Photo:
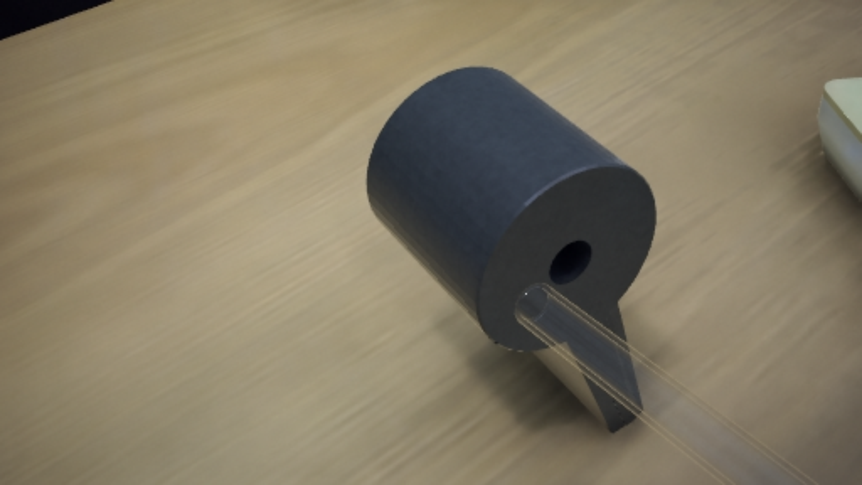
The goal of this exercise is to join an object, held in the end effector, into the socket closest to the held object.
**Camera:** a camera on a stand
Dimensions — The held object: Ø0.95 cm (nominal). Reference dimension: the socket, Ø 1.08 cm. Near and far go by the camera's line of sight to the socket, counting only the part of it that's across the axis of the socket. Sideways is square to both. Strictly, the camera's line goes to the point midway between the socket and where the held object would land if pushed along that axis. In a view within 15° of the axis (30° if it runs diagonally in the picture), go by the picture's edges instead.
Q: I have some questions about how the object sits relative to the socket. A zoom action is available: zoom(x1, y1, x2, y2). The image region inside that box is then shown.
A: zoom(360, 190, 640, 470)
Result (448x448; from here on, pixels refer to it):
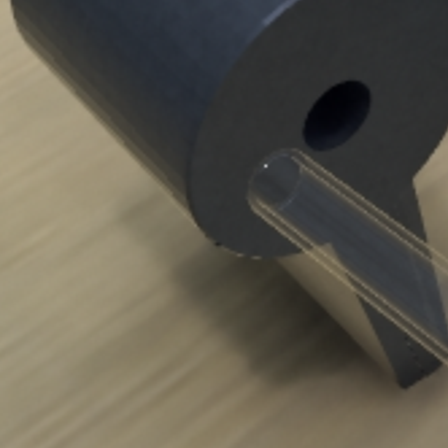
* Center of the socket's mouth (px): [337, 116]
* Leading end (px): [276, 180]
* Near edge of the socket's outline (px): [319, 97]
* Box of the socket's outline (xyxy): [303, 80, 370, 151]
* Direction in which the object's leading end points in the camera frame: [-0.55, -0.43, 0.72]
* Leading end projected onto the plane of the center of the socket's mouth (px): [265, 169]
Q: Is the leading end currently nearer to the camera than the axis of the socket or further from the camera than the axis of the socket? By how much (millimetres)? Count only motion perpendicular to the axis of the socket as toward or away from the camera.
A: Nearer, 3.3 mm
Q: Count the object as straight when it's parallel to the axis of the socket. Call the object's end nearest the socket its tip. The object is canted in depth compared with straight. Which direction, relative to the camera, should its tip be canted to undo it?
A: Toward the camera
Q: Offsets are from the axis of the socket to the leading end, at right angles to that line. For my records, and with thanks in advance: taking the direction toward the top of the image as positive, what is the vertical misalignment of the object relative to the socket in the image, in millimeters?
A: -11.4 mm
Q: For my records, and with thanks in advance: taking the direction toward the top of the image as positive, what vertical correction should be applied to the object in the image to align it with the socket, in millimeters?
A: +11.4 mm
